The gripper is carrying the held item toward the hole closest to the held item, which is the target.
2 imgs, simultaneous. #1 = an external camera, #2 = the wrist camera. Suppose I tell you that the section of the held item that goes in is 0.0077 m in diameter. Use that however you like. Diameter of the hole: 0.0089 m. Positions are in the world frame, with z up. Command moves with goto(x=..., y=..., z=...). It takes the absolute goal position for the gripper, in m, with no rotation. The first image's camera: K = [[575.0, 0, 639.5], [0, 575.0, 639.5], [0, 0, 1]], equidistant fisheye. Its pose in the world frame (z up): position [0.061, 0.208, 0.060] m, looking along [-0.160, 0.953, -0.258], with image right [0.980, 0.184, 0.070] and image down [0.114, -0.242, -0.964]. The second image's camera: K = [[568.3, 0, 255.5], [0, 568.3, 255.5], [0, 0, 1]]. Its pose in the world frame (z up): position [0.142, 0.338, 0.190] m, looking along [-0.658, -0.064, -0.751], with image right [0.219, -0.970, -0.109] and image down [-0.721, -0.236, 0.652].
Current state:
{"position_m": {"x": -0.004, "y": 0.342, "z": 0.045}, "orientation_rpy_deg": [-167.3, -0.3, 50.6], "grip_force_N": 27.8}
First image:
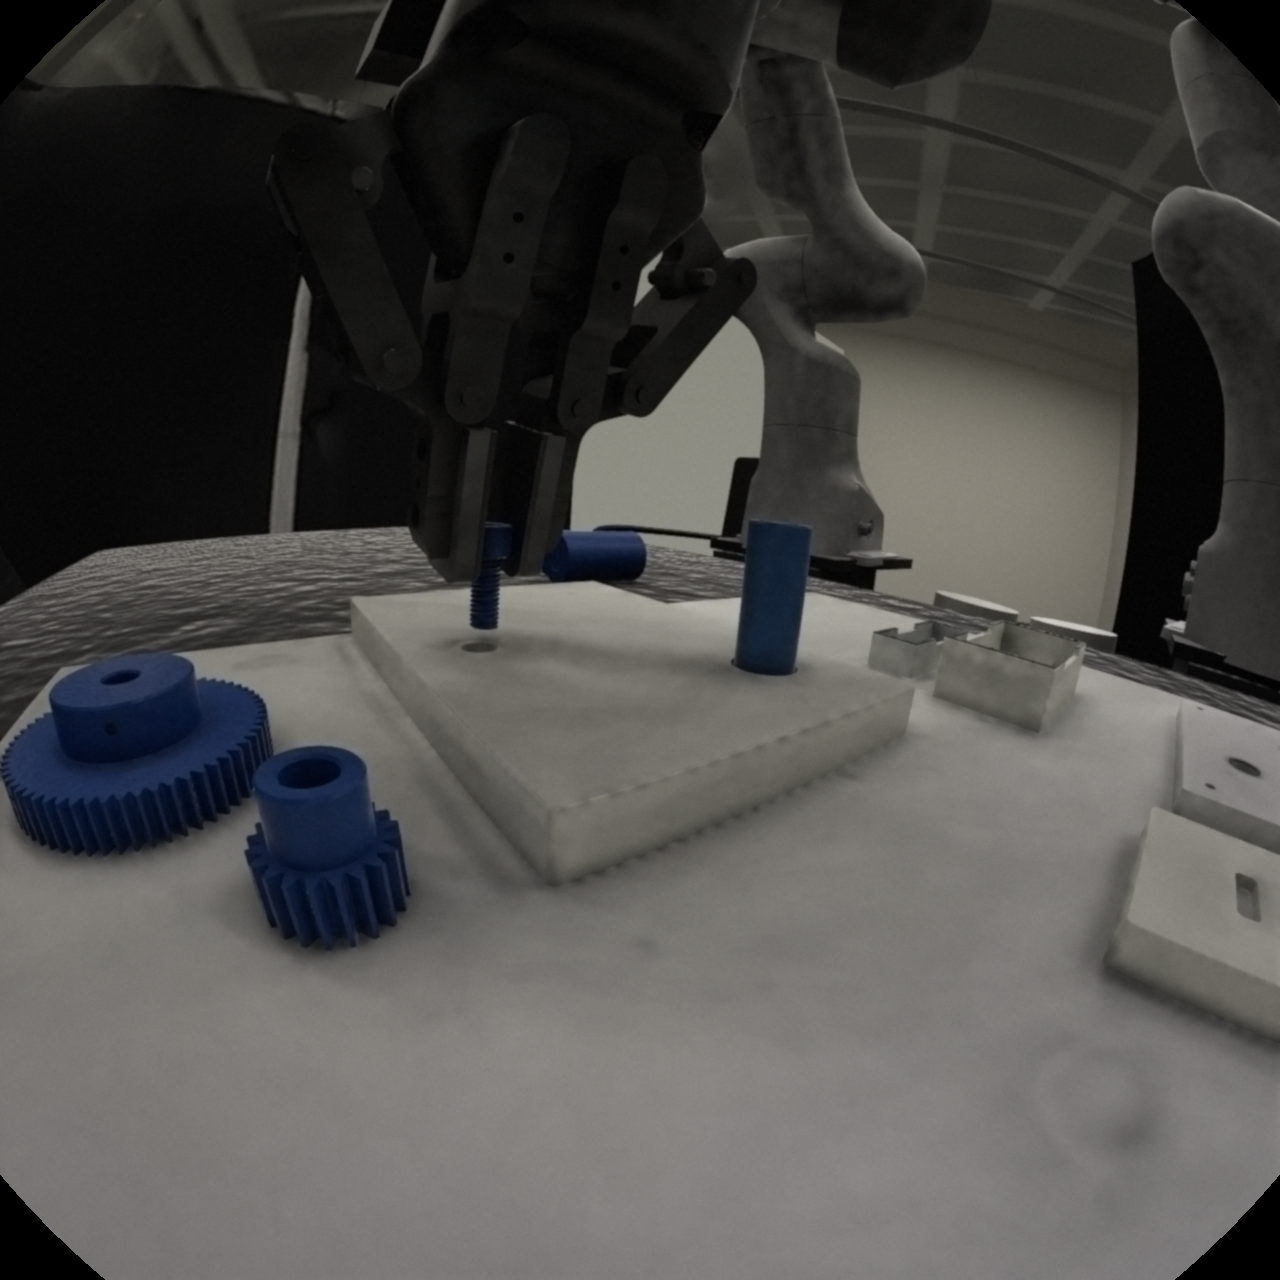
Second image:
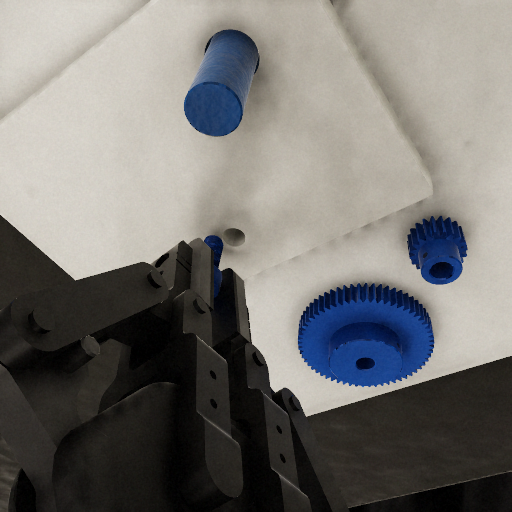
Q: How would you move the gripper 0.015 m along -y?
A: goto(x=-0.004, y=0.327, z=0.045)

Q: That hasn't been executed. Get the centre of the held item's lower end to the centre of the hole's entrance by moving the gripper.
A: goto(x=-0.002, y=0.335, z=0.042)

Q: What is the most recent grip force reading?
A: 27.8 N
